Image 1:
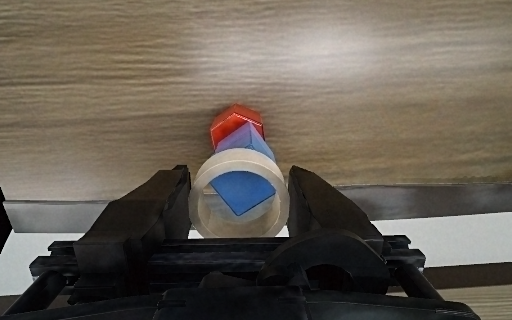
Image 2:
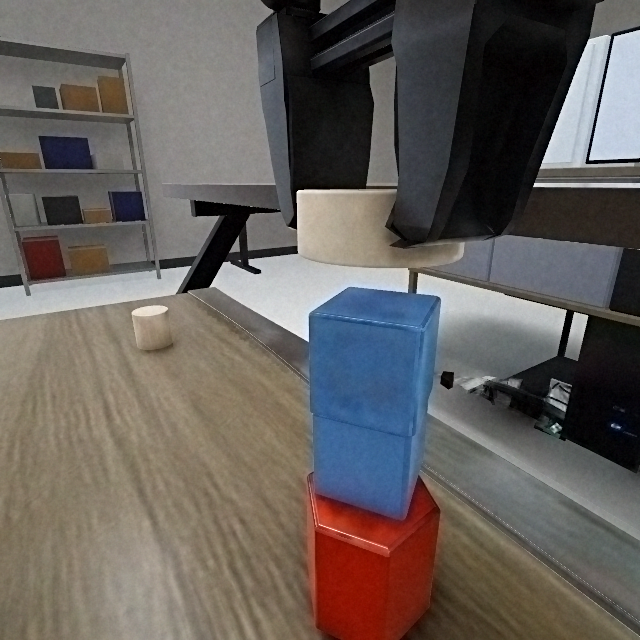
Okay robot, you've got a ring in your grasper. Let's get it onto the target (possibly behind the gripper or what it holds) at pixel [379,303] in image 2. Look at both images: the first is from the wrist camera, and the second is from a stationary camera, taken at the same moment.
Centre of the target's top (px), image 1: (244, 182)
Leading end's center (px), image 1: (239, 190)
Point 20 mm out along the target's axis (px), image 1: (243, 202)
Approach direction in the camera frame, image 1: [-0.04, -0.34, 0.94]
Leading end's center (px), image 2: (378, 253)
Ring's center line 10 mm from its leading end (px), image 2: (379, 212)
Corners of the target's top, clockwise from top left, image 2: (306, 312), (347, 285), (443, 295), (424, 328)
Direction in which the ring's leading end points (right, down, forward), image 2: [0.00, 0.95, 0.32]
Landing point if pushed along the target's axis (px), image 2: (375, 306)
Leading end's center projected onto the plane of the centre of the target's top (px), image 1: (240, 178)
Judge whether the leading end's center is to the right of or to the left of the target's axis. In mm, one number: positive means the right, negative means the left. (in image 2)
-1
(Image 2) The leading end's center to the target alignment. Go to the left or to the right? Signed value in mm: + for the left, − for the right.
-1
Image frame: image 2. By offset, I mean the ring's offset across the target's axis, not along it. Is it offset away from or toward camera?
Toward
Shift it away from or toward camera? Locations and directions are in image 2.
Away
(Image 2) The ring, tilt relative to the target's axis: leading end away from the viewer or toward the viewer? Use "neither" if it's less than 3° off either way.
neither
